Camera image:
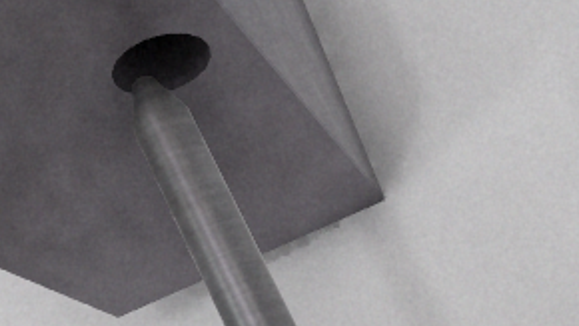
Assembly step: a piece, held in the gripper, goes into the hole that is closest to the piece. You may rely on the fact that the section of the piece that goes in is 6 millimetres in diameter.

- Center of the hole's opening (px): [161, 65]
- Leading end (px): [141, 79]
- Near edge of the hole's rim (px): [154, 36]
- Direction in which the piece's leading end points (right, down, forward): [-0.42, -0.84, 0.34]
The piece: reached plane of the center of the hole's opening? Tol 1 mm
Yes
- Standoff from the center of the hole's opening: 1 mm
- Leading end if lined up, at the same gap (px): [163, 71]
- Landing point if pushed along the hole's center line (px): [139, 73]
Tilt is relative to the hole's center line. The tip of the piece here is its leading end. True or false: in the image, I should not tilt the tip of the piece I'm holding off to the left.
True
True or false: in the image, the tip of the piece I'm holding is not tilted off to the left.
False
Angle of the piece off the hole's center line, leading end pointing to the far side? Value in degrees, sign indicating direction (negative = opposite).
-10
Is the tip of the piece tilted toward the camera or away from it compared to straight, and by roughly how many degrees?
Toward the camera, 10°
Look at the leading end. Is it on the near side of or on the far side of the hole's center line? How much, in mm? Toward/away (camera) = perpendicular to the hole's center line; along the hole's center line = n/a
0 mm
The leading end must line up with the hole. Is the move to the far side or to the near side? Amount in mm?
0 mm
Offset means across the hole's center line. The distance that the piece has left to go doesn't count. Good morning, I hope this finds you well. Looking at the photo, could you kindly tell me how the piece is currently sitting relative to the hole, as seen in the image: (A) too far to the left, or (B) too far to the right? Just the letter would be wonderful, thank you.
A
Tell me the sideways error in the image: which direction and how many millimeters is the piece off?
Left, 2 mm
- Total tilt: 13°
